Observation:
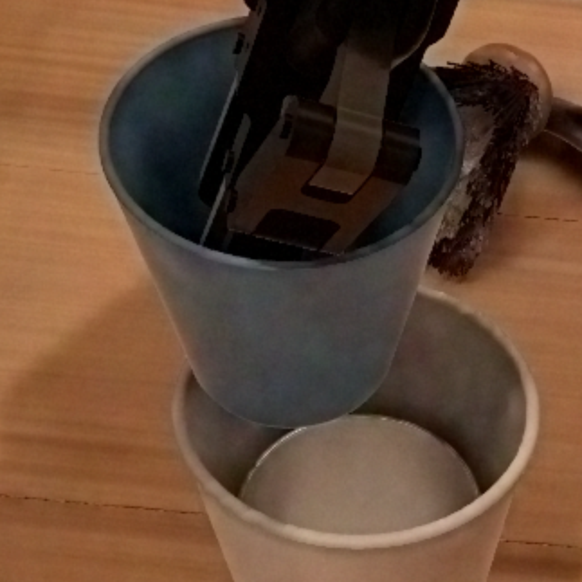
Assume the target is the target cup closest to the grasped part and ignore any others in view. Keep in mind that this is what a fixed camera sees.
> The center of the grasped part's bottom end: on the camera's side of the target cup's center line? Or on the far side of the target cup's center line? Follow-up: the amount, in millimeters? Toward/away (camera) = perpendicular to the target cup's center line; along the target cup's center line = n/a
far side, 12.0 mm
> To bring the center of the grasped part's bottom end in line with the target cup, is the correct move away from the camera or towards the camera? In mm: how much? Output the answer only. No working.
towards, 12.0 mm
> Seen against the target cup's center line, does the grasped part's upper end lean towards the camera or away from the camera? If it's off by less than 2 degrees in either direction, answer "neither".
towards
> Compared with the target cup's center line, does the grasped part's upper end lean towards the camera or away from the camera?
towards
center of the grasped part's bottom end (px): [291, 353]
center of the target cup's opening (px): [357, 402]
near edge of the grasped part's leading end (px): [292, 431]
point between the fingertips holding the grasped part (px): [244, 225]
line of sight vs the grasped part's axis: 39 degrees
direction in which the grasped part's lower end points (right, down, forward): [-0.10, 0.65, 0.75]
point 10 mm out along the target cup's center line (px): [357, 376]
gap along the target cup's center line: 6.5 mm
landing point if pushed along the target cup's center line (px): [292, 369]
